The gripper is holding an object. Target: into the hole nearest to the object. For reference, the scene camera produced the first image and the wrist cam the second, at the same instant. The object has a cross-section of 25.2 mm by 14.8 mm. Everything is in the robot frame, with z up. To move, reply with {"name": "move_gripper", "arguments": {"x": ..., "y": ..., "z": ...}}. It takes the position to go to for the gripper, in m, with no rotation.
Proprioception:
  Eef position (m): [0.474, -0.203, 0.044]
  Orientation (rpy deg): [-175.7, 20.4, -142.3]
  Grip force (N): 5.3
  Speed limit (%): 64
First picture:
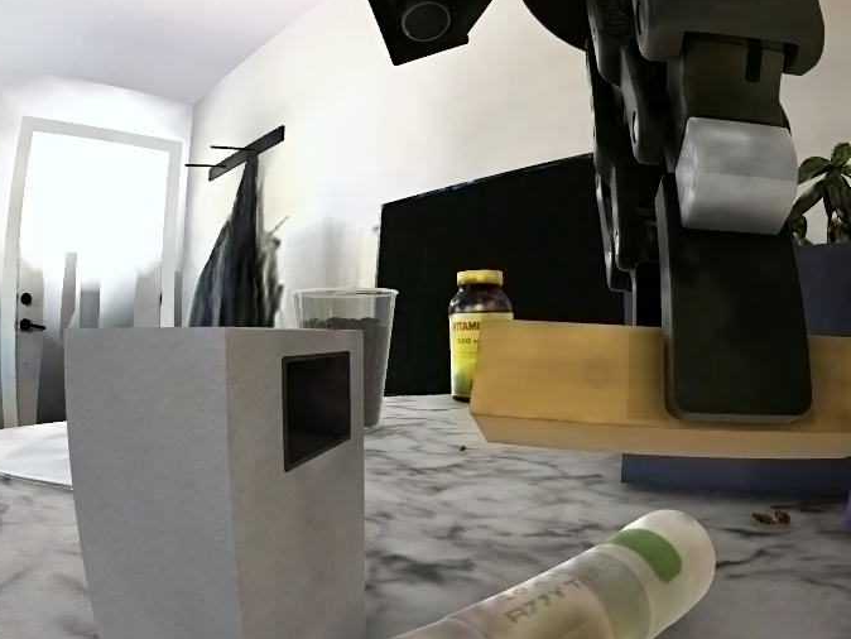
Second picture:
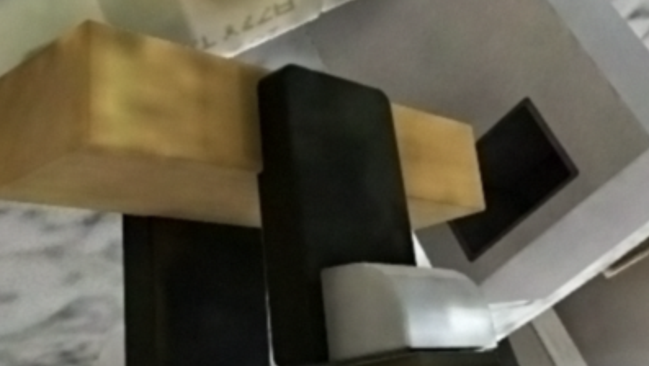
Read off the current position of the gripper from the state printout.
[0.474, -0.203, 0.044]
